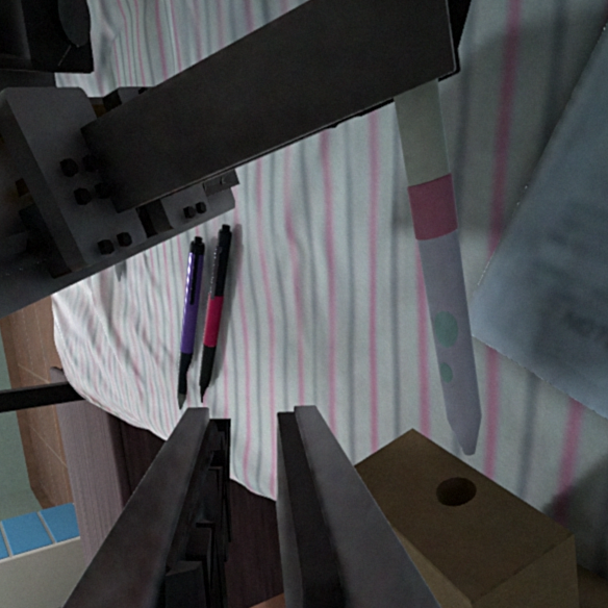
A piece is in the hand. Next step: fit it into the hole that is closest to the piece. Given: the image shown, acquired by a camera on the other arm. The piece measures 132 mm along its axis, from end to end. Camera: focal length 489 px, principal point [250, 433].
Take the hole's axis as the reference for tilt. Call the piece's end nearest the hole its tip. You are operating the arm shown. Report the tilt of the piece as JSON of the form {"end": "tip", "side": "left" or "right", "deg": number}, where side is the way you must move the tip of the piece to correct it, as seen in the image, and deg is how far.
{"end": "tip", "side": "right", "deg": 3}
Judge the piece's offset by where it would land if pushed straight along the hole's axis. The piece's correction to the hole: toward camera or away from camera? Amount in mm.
Toward camera, 7.0 mm.
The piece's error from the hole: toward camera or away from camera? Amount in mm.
Away from camera, 7.0 mm.
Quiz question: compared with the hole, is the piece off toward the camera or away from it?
Away from it
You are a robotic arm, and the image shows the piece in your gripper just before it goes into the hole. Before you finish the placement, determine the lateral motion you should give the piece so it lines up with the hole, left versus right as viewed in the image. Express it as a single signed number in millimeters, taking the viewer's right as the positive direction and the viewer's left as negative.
-6.2 mm
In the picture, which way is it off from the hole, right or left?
right
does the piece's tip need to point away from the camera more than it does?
yes
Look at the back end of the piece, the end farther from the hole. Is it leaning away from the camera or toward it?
Away
